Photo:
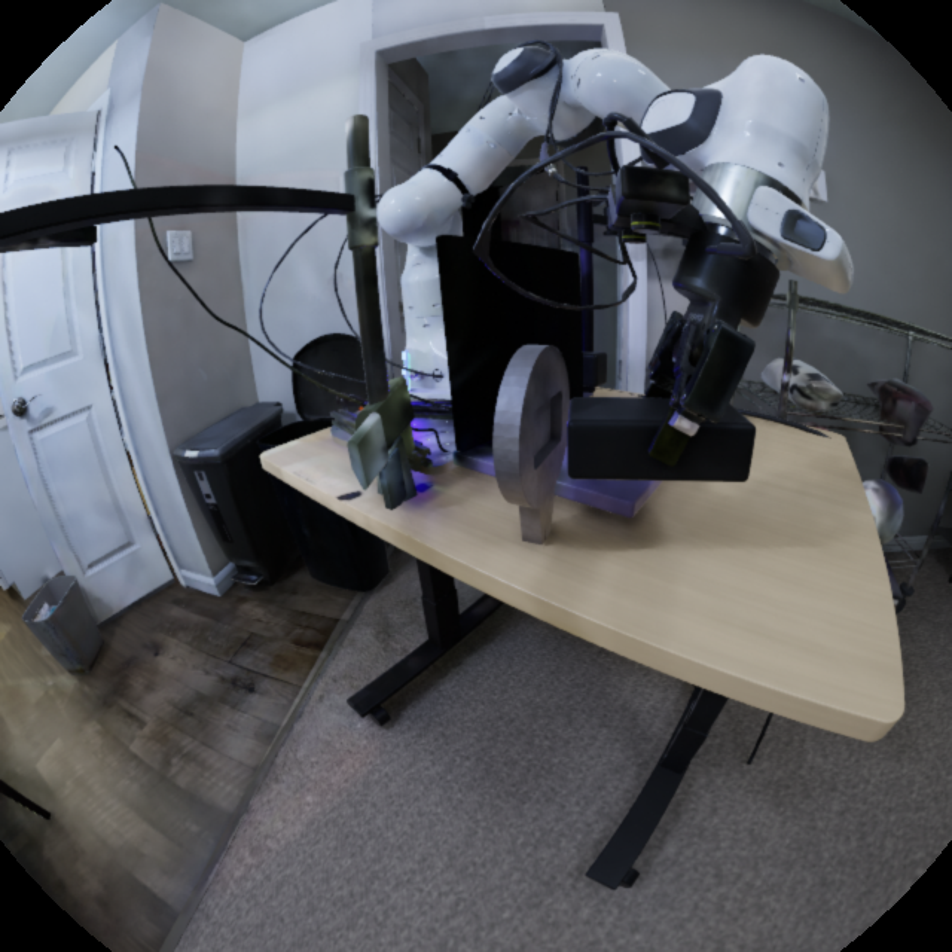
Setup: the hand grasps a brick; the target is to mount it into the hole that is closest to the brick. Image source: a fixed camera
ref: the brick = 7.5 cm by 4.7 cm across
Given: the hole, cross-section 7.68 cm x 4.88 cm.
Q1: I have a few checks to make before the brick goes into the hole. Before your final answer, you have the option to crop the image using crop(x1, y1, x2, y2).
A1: crop(470, 270, 790, 590)
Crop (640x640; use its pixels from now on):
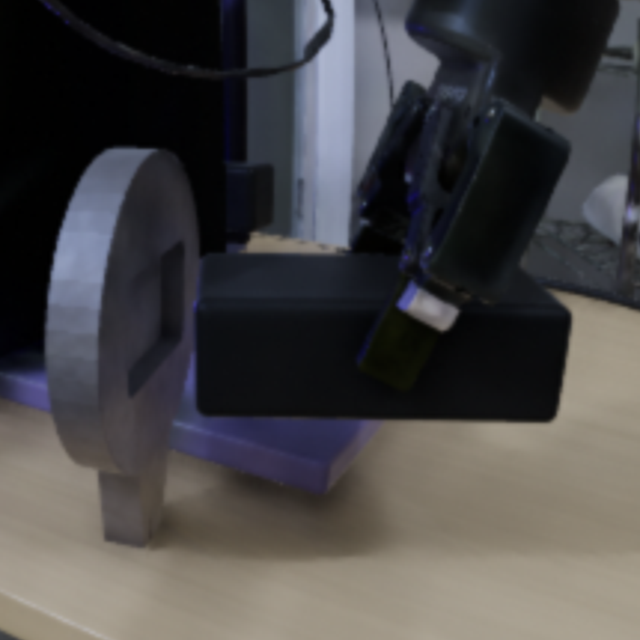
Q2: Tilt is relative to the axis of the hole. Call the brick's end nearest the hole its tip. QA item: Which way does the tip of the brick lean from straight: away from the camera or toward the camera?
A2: The tip leans 11° toward the camera.
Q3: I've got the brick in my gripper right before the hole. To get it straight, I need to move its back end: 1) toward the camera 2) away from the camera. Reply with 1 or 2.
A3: 1
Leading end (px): (198, 329)
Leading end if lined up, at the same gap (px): (202, 318)
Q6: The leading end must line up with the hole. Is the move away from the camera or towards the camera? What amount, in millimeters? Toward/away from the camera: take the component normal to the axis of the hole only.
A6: Hard to tell from this view: somewhere between 5.0 mm towards and 13.0 mm away. A closer look or another angle would help.
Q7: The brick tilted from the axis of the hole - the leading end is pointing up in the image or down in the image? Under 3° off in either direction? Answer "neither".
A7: Down
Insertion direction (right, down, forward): [-0.89, -0.15, 0.44]
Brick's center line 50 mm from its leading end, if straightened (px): (319, 344)
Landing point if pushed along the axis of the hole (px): (154, 323)
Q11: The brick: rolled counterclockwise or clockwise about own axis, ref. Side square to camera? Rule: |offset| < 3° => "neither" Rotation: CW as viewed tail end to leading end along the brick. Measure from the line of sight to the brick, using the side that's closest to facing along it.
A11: Counterclockwise
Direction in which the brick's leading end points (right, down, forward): [-0.96, -0.02, 0.26]
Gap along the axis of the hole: 18.8 mm
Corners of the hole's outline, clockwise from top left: (127, 282), (184, 237), (183, 338), (128, 402)
